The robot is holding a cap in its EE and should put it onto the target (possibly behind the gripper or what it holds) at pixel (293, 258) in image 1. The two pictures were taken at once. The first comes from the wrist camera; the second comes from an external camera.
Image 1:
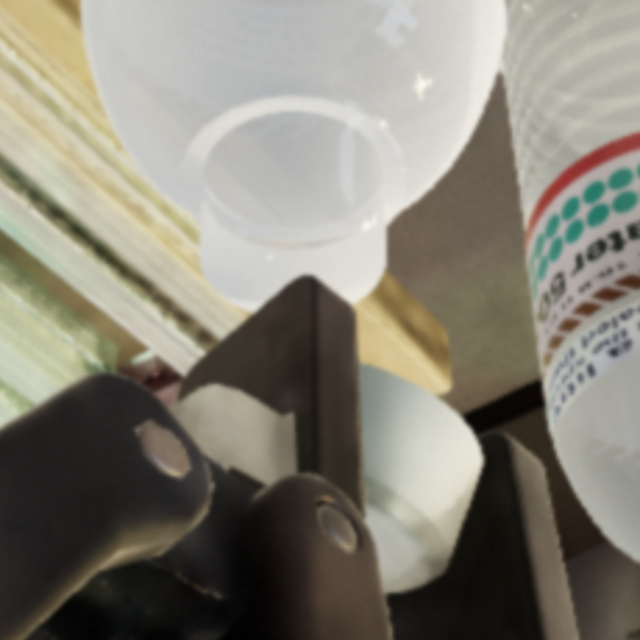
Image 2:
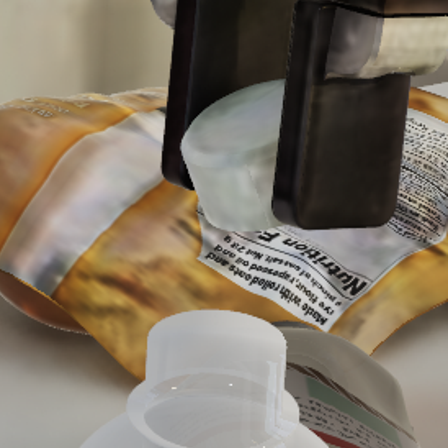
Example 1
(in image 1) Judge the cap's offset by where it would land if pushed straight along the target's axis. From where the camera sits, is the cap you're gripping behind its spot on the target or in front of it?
In front
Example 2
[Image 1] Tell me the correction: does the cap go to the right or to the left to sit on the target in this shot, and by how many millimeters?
To the left, 9 millimeters
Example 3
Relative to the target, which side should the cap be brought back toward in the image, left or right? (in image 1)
Left
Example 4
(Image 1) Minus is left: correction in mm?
-9 mm
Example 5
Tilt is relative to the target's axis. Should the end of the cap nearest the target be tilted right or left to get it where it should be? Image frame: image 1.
left
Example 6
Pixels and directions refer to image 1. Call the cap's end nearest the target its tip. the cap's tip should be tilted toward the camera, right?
no
